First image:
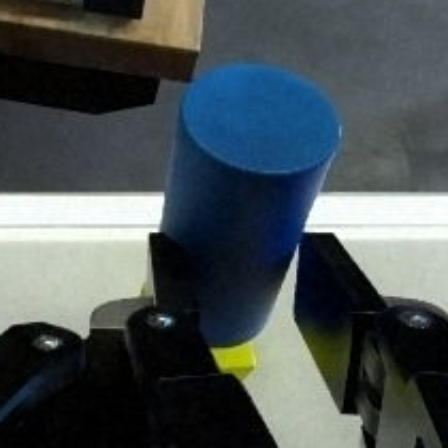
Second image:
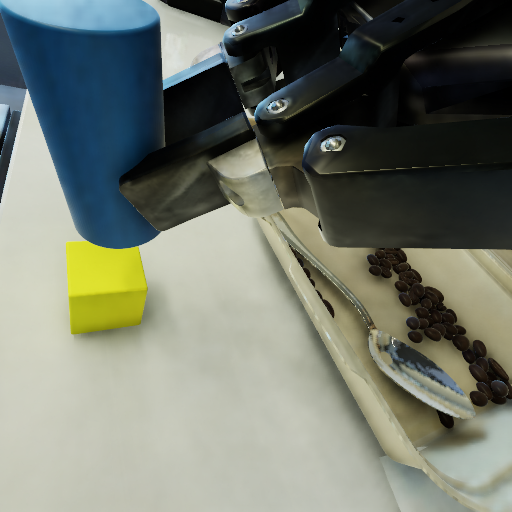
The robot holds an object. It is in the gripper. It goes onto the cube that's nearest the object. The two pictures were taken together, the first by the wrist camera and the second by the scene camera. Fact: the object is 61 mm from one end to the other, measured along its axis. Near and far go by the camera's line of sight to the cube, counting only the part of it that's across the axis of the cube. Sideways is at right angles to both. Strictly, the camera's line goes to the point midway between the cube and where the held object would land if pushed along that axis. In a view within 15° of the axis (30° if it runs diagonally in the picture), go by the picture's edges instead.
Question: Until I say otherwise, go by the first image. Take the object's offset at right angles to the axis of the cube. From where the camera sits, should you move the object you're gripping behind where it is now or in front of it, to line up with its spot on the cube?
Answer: Behind
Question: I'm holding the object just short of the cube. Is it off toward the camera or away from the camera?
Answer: It's off toward the camera.
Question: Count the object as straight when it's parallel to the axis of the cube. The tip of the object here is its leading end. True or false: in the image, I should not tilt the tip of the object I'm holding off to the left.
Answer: False
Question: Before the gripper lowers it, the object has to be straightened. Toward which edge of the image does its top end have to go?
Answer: Right
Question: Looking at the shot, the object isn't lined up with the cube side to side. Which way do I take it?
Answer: Right
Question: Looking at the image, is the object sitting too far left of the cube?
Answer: Yes
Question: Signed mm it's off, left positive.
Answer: 0.7 mm
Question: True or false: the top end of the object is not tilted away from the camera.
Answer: False
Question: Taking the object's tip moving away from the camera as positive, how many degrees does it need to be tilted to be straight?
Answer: 8°
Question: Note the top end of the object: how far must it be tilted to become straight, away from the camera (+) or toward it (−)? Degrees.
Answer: -8°
